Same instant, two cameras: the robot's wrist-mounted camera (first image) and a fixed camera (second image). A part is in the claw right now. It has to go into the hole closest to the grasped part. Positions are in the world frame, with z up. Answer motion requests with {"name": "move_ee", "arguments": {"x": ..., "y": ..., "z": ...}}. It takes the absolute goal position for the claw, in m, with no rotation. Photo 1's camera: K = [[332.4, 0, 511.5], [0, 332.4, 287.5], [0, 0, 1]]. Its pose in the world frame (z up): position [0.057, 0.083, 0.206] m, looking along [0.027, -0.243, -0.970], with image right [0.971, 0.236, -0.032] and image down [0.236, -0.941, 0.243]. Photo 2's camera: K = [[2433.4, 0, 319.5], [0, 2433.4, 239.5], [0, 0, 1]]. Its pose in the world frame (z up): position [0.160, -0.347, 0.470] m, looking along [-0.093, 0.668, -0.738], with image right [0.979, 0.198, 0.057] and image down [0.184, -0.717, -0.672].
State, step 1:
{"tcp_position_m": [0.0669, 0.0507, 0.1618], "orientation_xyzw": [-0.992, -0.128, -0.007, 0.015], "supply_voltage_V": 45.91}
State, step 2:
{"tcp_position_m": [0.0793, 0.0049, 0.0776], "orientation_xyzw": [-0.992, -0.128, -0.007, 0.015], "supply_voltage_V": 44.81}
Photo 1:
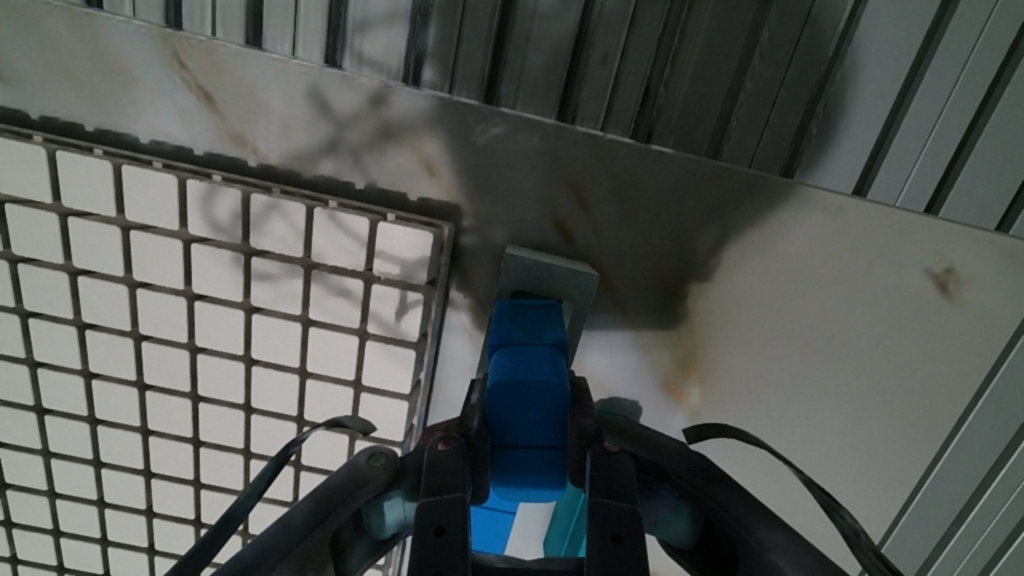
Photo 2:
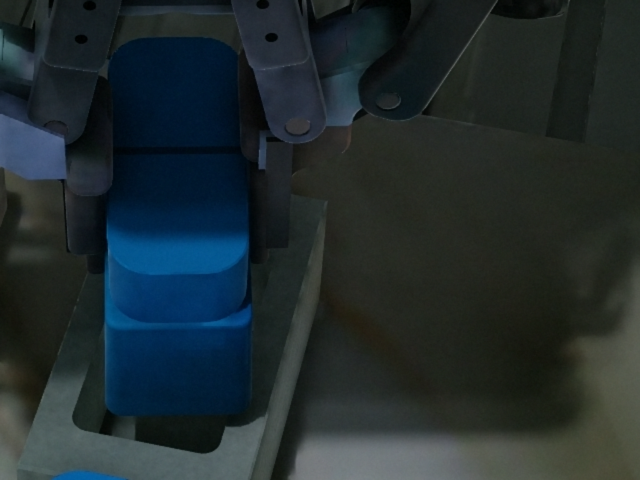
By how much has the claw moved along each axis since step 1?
[0.0124, -0.0458, -0.0842]

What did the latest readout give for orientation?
[-0.992, -0.128, -0.007, 0.015]

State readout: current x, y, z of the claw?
[0.0793, 0.0049, 0.0776]
